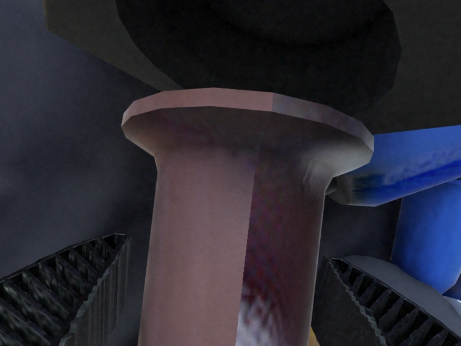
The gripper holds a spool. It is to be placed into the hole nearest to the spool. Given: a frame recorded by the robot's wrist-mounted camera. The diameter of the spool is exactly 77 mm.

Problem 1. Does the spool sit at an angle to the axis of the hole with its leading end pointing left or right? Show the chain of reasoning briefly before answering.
Leading end at [244, 142]
50 mm back along its center line: [226, 297]
If it were straight, that would be at [195, 290]
The difference has a component of 31.0 px right
At about 3.21 px/mm, that's 31.0 / 3.21 = 9.7 mm
Its rear end leans asin(9.7 / 50) = 11° that way, so its leading end points left
Final answer: left
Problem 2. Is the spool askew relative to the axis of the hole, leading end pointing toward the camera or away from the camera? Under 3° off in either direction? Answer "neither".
neither
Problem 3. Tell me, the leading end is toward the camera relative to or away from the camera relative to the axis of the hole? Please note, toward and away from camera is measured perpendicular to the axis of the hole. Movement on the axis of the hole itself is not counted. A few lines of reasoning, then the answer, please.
Leading end at [244, 142], hole at [247, 63]
Gap along the axis ≈ 18.5 mm
Pushed straight in, it lands at [260, 94]
Its miss has a component of 24.7 px away from the camera
Scale that way ≈ 1.59 px/mm
Offset = 24.7 / 1.59 = 15.5 mm
Final answer: away
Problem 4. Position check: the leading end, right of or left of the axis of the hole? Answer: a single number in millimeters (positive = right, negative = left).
7.0
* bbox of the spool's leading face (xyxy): [123, 89, 371, 167]
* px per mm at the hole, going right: 3.4
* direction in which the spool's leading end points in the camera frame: [0.12, -0.98, 0.15]
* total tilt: 11°
